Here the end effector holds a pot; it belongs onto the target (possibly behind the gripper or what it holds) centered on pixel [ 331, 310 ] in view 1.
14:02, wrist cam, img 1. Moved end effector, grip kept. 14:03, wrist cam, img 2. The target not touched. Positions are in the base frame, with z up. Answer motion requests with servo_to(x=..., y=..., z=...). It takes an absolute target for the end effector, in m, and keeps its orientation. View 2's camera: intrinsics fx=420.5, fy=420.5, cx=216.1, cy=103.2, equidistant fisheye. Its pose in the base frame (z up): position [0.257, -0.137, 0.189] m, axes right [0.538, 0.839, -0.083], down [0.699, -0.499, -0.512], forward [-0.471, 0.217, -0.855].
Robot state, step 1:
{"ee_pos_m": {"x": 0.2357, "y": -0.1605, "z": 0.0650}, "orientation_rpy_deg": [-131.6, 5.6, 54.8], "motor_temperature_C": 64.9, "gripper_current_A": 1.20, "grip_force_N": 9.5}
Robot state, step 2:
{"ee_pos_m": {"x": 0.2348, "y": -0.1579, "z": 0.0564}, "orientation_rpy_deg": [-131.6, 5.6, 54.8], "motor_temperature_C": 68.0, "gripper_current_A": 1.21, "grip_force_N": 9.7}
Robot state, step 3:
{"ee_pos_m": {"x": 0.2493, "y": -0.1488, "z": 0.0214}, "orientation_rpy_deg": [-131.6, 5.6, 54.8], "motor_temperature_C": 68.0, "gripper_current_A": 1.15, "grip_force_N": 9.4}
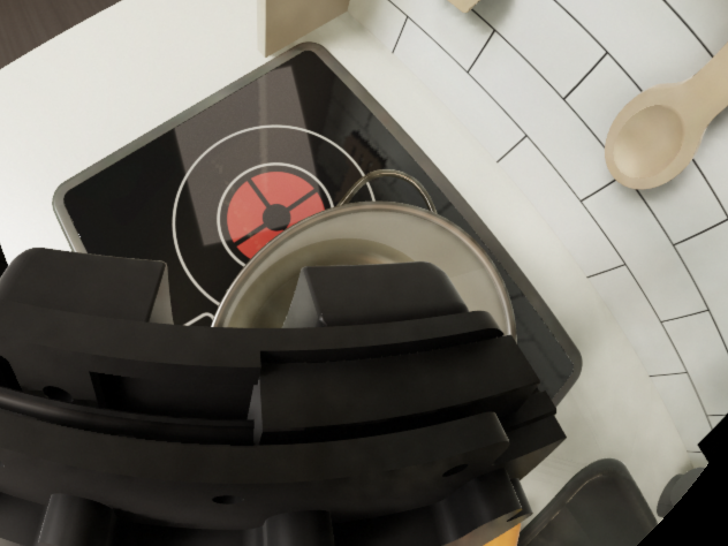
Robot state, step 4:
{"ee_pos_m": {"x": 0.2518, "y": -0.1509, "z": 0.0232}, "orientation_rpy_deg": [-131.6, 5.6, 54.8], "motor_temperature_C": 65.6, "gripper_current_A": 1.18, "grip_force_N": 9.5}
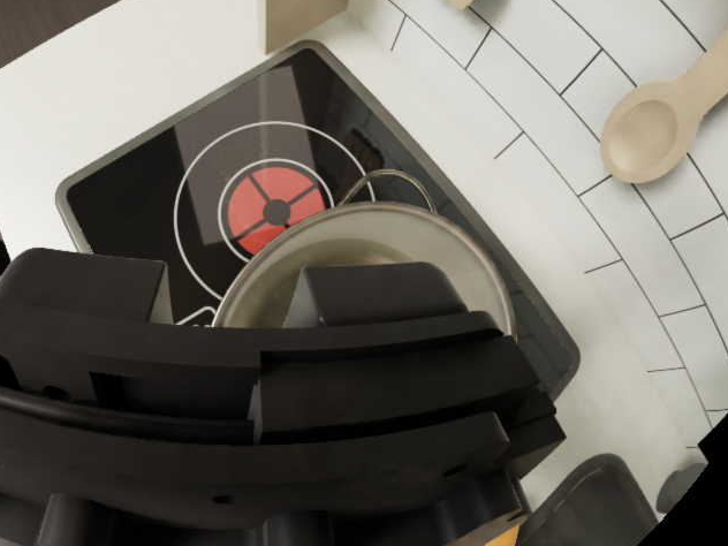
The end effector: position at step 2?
{"x": 0.2348, "y": -0.1579, "z": 0.0564}

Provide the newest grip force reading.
9.5 N

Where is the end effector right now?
{"x": 0.2518, "y": -0.1509, "z": 0.0232}
